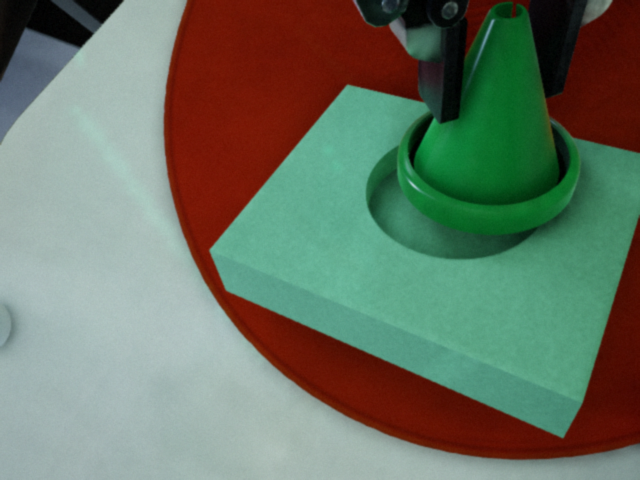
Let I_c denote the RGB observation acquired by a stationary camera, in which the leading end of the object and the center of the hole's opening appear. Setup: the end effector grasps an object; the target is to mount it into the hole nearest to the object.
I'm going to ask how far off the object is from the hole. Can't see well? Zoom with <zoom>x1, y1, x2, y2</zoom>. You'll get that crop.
<zoom>250, 20, 640, 410</zoom>
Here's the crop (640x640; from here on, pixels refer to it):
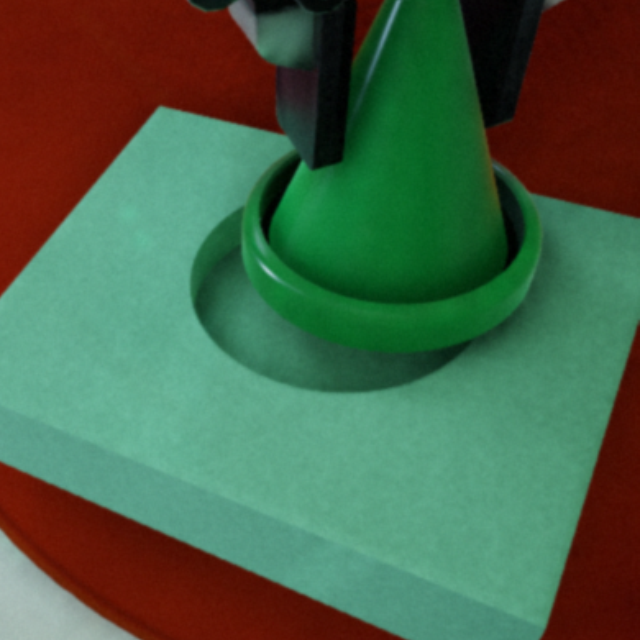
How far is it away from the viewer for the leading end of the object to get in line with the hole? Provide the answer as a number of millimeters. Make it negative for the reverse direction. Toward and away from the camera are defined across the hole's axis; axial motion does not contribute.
-8.0
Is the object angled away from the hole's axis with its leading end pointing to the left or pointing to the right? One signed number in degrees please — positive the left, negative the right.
+1
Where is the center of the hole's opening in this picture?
[335, 278]
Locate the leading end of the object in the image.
[383, 247]
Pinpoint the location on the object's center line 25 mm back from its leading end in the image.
[396, 166]
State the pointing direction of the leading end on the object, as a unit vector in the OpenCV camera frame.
[0.10, 0.64, 0.76]
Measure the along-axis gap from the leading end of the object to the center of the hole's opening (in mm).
4.3
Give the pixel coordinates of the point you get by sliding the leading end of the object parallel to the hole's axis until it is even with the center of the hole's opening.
[382, 259]
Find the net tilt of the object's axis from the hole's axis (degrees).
1
